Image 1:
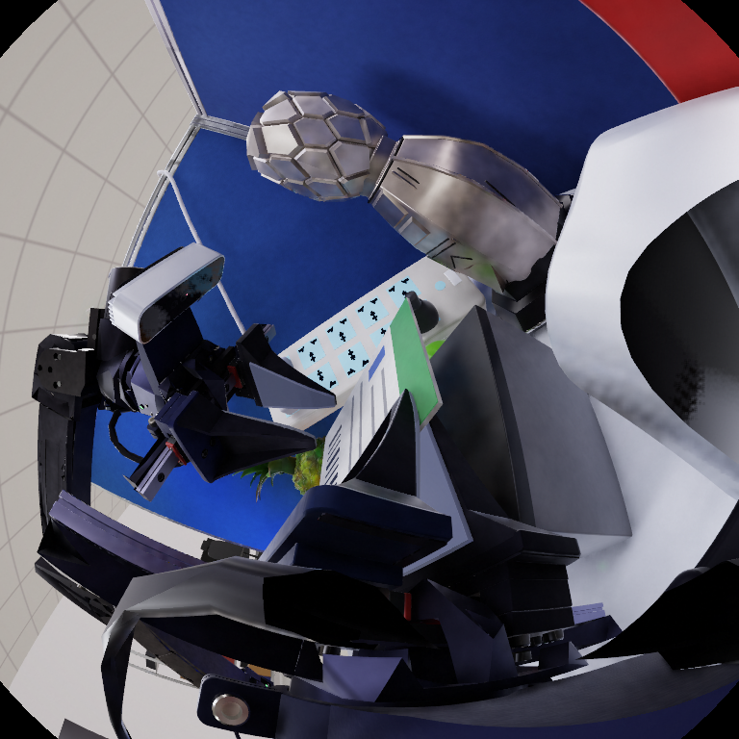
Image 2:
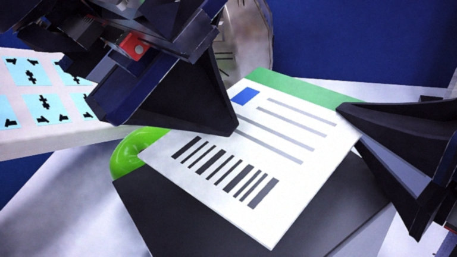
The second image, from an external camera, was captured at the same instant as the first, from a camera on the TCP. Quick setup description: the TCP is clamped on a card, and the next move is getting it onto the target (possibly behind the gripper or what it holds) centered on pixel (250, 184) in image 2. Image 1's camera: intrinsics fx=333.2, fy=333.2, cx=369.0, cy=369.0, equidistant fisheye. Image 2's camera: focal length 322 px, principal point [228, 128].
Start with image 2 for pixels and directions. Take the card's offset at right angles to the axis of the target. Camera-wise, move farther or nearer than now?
Nearer
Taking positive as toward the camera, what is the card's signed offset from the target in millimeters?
-8.8 mm
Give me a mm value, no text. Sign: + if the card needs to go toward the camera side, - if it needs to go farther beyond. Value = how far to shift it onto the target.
8.8
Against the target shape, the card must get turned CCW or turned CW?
CW
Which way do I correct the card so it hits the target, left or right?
left
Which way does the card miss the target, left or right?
right
